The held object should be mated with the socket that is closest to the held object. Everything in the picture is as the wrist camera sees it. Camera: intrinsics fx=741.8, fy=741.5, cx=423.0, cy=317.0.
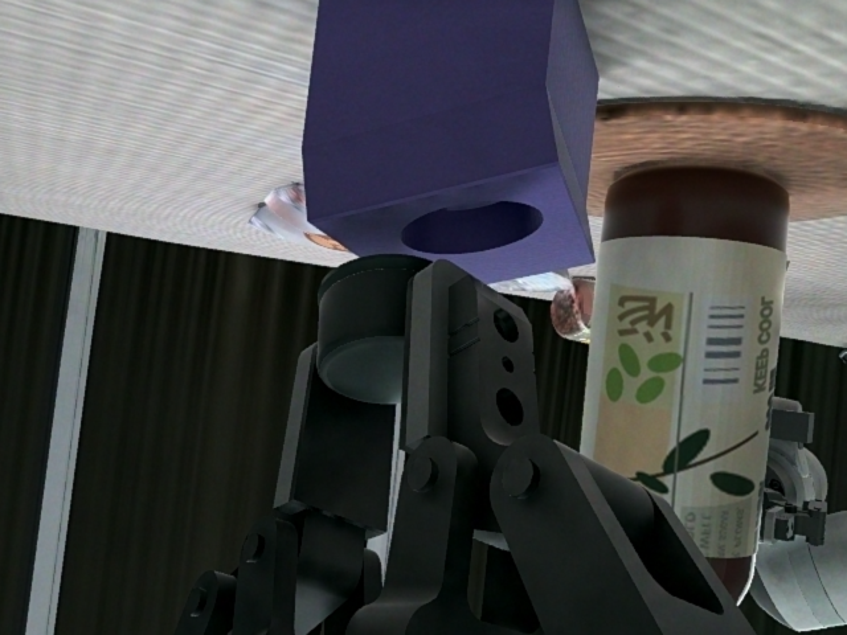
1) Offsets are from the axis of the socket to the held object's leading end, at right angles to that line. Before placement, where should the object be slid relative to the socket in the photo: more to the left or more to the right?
It should be slid more to the right.

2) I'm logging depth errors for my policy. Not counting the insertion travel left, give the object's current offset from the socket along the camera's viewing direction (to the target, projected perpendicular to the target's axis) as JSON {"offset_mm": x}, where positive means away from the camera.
{"offset_mm": -1.9}

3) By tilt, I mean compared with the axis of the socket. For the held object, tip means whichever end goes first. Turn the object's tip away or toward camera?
toward

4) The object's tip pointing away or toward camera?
away

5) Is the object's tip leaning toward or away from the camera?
It's leaning away from the camera.

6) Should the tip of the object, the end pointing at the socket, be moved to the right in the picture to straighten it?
No

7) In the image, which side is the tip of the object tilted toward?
Right

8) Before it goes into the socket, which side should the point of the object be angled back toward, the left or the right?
It should be angled back toward the left.
